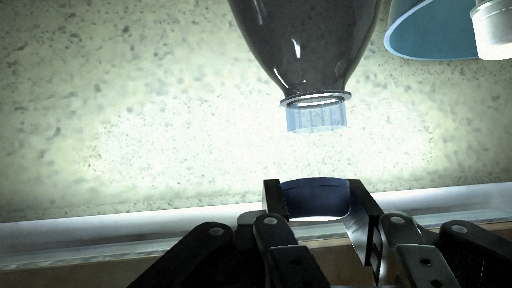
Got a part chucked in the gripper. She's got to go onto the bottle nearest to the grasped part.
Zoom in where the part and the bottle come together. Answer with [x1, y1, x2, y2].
[240, 100, 400, 260]
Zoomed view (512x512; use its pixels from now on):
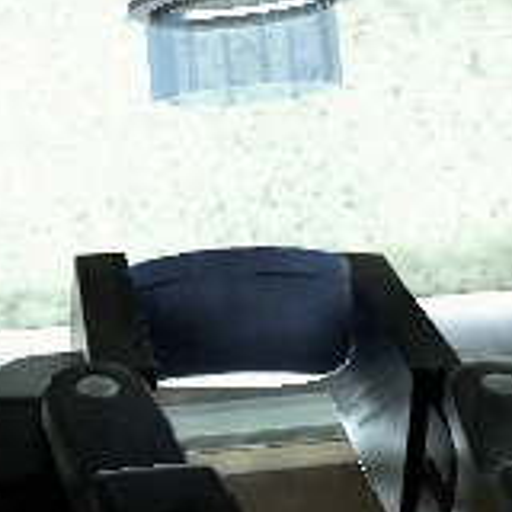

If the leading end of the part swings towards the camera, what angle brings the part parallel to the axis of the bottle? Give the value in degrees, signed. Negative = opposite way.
12

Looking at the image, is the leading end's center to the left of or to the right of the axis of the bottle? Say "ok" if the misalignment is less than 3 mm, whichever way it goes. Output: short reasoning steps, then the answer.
Leading end at (231, 269), bottle at (248, 96)
Gap along the axis ≈ 23.9 mm
Pushed straight on, it lands at (217, 100)
Its miss has a component of 31.3 px to the left
Scale that way ≈ 7.18 px/mm
Offset = 31.3 / 7.18 = 4.4 mm
Answer: left

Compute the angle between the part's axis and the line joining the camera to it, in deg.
80

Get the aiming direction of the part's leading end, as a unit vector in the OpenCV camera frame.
[-0.03, -0.96, 0.29]

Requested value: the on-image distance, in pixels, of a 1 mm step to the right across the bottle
7.3

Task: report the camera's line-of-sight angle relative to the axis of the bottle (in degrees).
84
